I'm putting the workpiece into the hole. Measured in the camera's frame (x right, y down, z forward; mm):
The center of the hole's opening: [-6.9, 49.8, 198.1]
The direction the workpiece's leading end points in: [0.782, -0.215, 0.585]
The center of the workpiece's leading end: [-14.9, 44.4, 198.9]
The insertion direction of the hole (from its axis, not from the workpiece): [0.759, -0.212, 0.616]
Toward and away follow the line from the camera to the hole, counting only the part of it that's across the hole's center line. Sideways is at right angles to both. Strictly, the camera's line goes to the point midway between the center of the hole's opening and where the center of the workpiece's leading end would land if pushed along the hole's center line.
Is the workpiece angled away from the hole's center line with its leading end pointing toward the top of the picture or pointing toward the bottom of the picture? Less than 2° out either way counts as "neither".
neither

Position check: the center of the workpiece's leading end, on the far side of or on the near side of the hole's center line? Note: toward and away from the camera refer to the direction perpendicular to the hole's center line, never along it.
Far side

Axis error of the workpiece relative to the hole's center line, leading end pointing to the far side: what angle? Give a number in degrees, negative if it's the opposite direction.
-2

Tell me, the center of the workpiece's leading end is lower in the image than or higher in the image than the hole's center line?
Higher
